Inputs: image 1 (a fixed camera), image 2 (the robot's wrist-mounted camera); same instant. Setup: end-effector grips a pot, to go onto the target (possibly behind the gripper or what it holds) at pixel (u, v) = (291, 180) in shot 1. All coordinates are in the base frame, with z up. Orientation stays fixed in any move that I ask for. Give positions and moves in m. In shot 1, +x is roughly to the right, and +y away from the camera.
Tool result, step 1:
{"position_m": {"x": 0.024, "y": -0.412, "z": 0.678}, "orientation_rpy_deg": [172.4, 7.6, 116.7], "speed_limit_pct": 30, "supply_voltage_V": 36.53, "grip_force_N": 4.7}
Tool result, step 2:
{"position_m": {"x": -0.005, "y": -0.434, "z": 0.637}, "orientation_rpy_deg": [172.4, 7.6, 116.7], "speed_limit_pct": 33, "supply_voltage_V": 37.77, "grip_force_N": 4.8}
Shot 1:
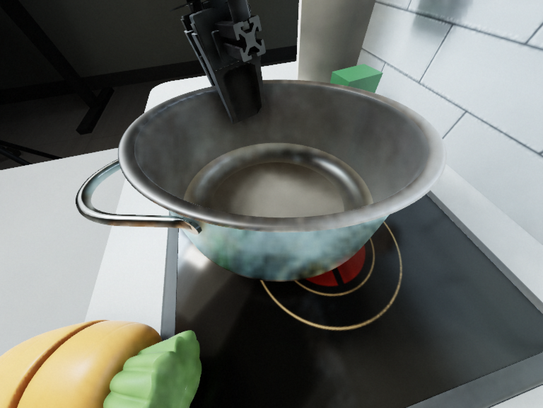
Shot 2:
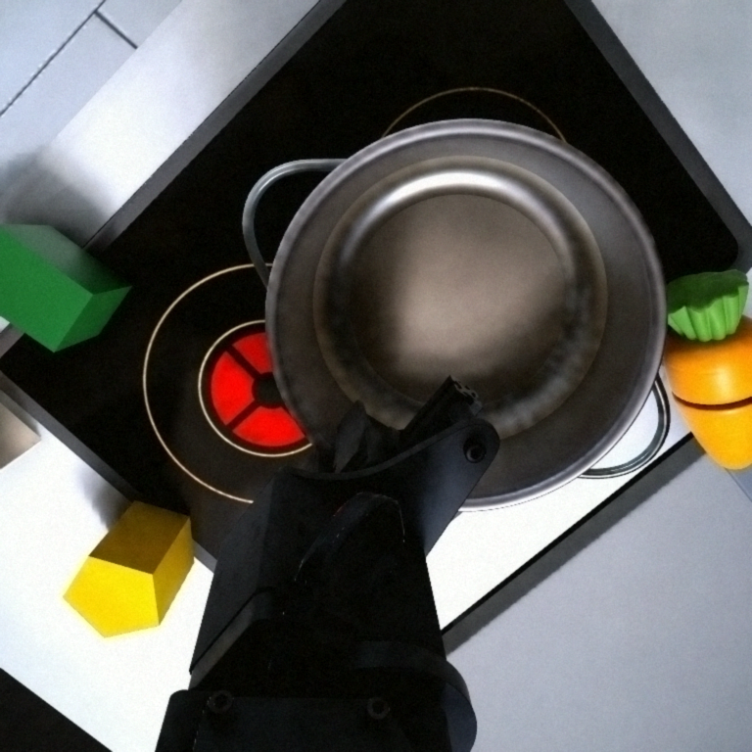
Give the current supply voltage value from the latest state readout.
37.77 V

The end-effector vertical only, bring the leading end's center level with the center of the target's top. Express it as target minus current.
{"x": 0.000, "y": 0.000, "z": -0.016}

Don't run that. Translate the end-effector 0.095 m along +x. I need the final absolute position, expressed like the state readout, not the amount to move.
{"x": 0.090, "y": -0.434, "z": 0.637}
